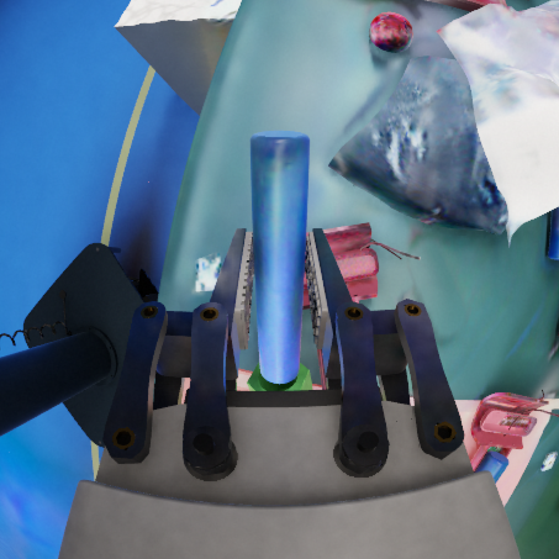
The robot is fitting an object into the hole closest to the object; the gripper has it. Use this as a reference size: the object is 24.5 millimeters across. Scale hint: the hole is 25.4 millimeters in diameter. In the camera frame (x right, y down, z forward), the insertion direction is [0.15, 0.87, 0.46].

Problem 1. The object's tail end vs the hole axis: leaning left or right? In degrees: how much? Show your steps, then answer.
Leading end at (279, 370)
50 mm back along its center line: (279, 311)
If it were straight, that would be at (264, 312)
The difference has a component of 15.0 px right
At about 1.86 px/mm, that's 15.0 / 1.86 = 8.1 mm
Its tail end leans asin(8.1 / 50) = 9° that way, so its leading end points left
Answer: 9° right
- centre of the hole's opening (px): (277, 376)
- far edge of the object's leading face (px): (276, 357)
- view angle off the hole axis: 39°
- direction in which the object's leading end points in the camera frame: [-0.01, 0.88, 0.47]
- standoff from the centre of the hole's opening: 2.7 mm
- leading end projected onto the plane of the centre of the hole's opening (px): (280, 373)
